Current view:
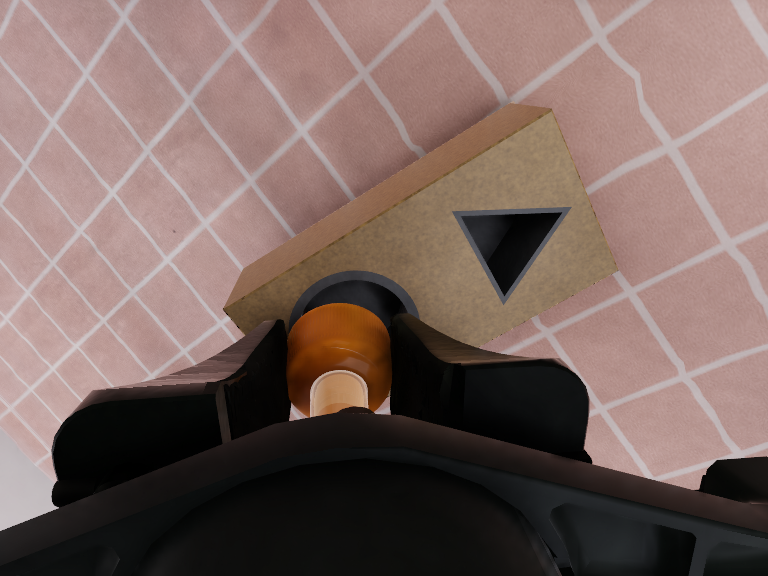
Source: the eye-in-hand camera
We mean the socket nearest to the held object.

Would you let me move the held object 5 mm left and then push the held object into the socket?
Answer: Not yet. That move goes the wrong way. Tilt the held object's tail end 4° closer to the camera, pivoting on its leading end. Move the held object 5 mm right. Then slide it straight in.
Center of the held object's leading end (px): (339, 345)
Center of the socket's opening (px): (355, 331)
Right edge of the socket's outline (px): (410, 329)
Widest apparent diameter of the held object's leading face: 103 px
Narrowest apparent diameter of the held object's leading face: 85 px
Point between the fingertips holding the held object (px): (339, 352)
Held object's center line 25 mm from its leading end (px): (338, 398)
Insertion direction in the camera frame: [-0.09, -0.40, 0.91]
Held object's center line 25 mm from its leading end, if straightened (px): (339, 393)
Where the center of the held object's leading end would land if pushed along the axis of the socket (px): (339, 331)
